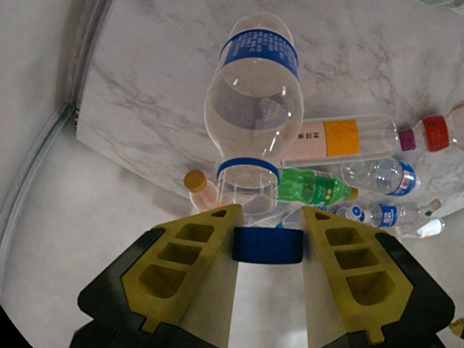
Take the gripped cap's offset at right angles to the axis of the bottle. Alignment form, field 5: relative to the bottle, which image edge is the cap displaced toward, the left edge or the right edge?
Right edge
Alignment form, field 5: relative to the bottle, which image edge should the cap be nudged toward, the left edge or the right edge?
Left edge
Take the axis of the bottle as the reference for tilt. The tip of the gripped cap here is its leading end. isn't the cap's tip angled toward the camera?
yes
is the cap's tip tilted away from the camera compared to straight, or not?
no
